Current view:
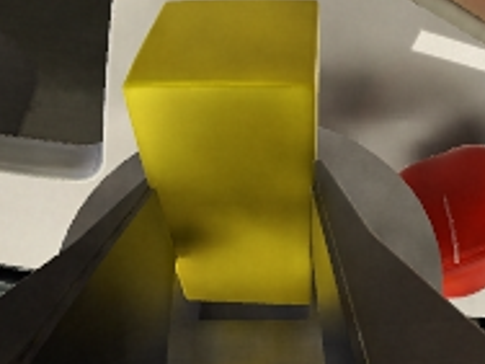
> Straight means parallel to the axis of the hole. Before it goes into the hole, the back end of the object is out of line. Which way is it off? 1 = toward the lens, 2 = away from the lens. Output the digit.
2
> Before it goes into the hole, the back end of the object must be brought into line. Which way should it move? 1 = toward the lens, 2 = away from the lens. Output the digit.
1
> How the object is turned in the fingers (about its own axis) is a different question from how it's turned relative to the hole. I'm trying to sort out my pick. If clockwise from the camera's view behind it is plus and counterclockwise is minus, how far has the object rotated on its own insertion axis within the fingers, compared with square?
5°
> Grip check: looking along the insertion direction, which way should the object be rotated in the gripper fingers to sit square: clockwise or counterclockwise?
Counterclockwise
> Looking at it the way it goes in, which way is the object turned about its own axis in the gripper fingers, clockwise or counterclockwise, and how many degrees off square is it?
5° clockwise
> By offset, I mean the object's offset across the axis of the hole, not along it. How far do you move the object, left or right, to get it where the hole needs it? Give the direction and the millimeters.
3.1 mm left
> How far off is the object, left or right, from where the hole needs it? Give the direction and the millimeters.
3.1 mm right
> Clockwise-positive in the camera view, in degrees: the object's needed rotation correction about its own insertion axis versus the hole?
-4°
